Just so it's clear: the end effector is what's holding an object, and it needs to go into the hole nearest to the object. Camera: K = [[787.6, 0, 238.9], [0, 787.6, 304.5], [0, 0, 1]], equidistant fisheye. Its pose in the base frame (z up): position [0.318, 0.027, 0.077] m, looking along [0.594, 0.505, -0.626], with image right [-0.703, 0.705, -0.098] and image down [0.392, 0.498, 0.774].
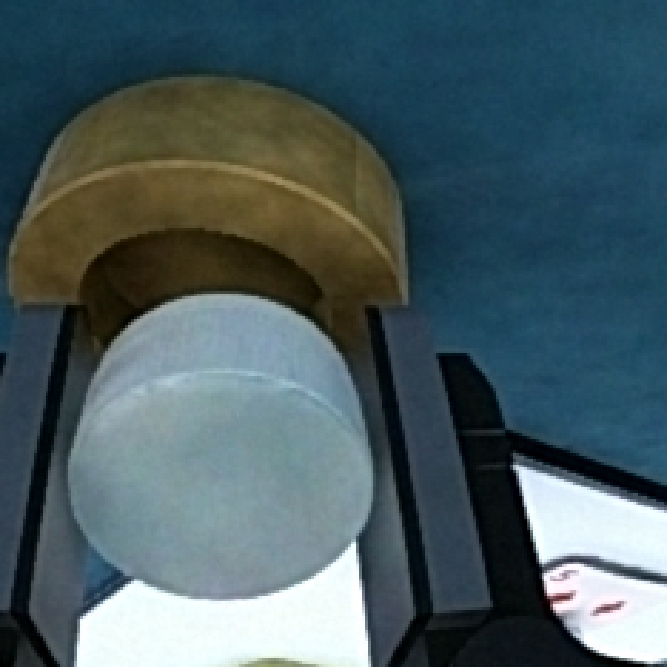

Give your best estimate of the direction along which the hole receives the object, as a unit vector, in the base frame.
[0.00, 0.00, -1.00]
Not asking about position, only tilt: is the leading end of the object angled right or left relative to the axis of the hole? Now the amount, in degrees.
left, 3°
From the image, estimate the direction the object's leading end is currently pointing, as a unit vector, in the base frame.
[0.36, 0.22, -0.91]
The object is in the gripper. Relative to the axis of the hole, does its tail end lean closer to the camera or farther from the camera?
closer
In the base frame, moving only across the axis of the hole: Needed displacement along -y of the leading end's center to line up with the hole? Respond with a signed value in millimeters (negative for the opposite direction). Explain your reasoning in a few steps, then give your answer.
Move right ≈ -4.0 mm, along [-0.63, 0.78, 0.00]
Move farther from the camera ≈ 0.3 mm, along [0.78, 0.63, 0.00]
y: -4.0 × 0.78 + 0.3 × 0.63 = -2.9 mm
Answer: 2.9
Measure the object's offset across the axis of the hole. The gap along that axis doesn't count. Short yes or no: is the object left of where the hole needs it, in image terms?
No
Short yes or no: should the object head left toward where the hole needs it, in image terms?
Yes
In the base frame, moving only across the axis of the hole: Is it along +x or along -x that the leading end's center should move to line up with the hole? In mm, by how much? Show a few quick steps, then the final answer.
Move right ≈ -4.0 mm, along [-0.63, 0.78, 0.00]
Move farther from the camera ≈ 0.3 mm, along [0.78, 0.63, 0.00]
x: -4.0 × -0.63 + 0.3 × 0.78 = 2.8 mm
Answer: +x, 2.8 mm
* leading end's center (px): x=222, y=409
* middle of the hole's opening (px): x=202, y=318
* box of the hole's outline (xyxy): [77, 228, 331, 389]
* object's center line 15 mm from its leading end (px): x=221, y=493
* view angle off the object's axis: 35°
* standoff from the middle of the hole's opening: 13.1 mm
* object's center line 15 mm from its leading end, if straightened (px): x=207, y=527
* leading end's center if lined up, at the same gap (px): x=188, y=406
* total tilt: 25°
